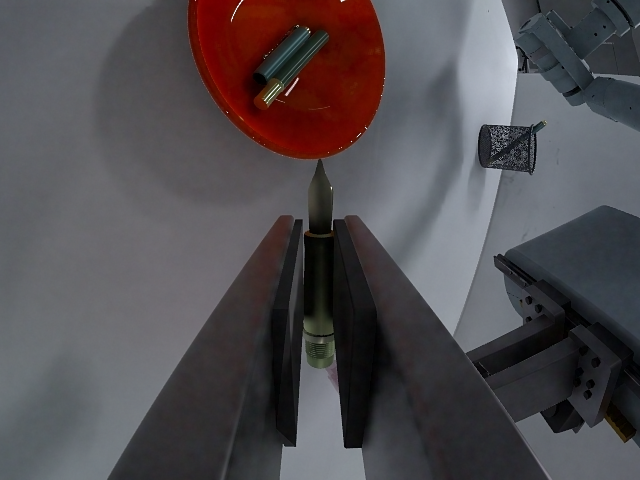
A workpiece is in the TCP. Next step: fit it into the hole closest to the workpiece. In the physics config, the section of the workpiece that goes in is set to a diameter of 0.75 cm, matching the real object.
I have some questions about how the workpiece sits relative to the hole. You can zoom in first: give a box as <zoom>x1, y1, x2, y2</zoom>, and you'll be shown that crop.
<zoom>270, 300, 370, 400</zoom>
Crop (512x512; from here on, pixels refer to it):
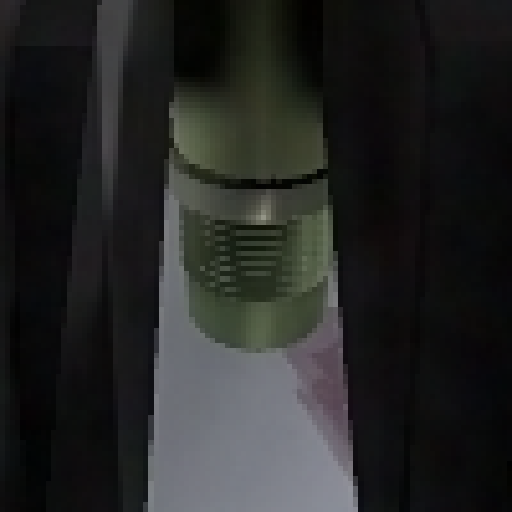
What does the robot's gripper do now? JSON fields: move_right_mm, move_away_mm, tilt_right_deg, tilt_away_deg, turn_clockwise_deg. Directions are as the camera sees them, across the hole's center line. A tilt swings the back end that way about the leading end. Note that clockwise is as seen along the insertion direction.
{"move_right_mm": -4.0, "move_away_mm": -4.8, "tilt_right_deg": -26, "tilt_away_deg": -4, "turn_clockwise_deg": 0}
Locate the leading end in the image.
[320, 337]
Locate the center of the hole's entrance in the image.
[257, 312]
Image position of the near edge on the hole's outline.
[255, 348]
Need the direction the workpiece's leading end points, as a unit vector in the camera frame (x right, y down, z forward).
[-0.44, -0.84, -0.30]
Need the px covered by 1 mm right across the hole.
16.4
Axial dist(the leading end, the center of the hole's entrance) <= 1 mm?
no
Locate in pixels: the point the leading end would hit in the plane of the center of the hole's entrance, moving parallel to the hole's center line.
[322, 268]
